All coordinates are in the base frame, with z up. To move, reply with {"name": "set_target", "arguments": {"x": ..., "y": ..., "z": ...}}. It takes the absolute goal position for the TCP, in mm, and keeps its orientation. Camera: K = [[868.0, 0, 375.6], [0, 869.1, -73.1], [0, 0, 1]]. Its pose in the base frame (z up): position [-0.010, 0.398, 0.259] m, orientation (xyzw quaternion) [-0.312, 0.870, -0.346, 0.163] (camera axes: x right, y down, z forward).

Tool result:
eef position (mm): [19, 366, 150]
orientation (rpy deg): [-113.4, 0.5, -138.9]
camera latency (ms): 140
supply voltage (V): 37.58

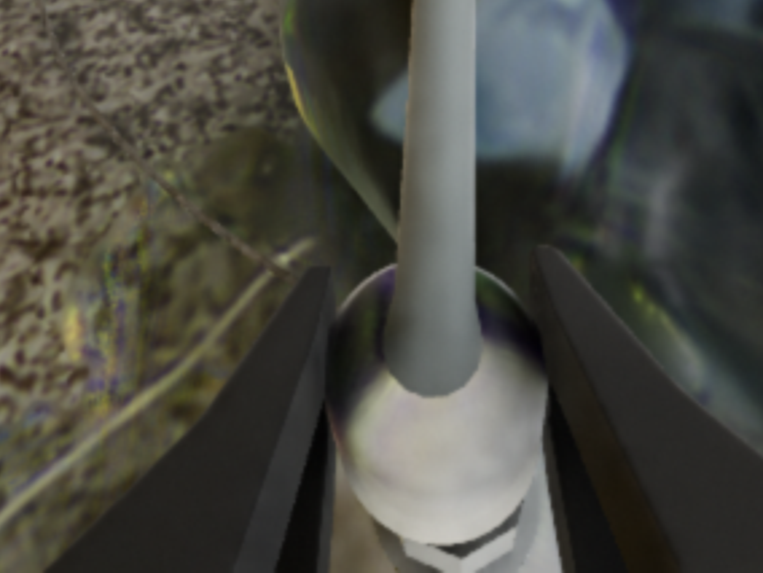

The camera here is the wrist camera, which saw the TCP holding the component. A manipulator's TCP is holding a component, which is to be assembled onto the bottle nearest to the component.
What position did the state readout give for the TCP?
[19, 366, 150]

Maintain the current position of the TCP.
{"name": "set_target", "arguments": {"x": 19, "y": 366, "z": 150}}
